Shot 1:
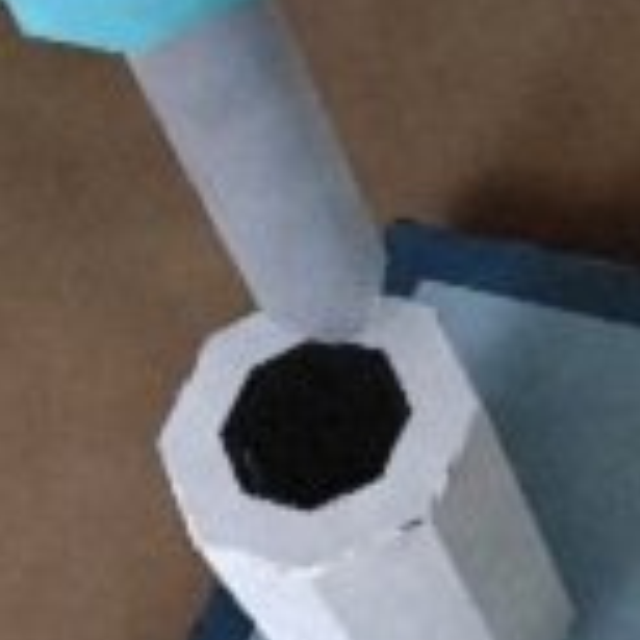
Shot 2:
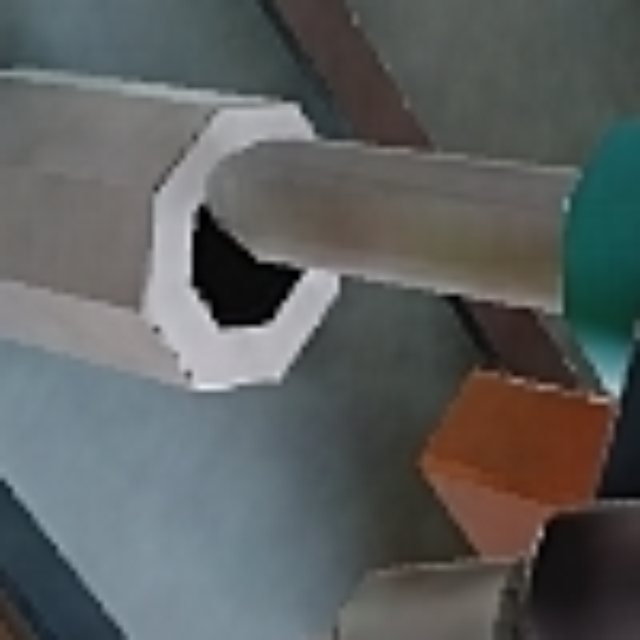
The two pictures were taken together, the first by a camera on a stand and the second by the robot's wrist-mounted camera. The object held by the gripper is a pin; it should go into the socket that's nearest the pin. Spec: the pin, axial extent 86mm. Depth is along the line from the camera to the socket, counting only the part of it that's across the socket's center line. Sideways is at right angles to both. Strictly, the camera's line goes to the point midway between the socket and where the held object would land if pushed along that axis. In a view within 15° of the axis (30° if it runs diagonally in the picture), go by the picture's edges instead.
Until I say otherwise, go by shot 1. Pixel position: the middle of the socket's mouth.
(313, 422)
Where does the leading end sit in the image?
(339, 313)
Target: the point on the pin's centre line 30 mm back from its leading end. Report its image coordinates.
(209, 43)
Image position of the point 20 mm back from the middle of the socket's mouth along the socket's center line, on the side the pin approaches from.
(224, 270)
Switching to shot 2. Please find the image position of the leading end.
(227, 189)
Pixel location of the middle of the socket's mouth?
(251, 243)
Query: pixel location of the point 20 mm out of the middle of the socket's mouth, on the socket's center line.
(431, 279)
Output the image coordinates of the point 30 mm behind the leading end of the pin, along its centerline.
(516, 232)
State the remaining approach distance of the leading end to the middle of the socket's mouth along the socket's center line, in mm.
2.7 mm
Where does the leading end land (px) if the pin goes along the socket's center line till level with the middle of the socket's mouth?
(205, 186)
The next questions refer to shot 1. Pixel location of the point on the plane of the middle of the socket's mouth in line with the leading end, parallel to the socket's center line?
(349, 332)
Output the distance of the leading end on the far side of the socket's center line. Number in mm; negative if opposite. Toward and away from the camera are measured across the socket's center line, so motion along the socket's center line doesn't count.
5.2
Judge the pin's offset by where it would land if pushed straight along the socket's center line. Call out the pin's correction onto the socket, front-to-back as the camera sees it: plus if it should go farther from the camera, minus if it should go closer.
-5.2 mm
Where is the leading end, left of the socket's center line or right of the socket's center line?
right
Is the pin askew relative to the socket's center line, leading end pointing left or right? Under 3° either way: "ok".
ok
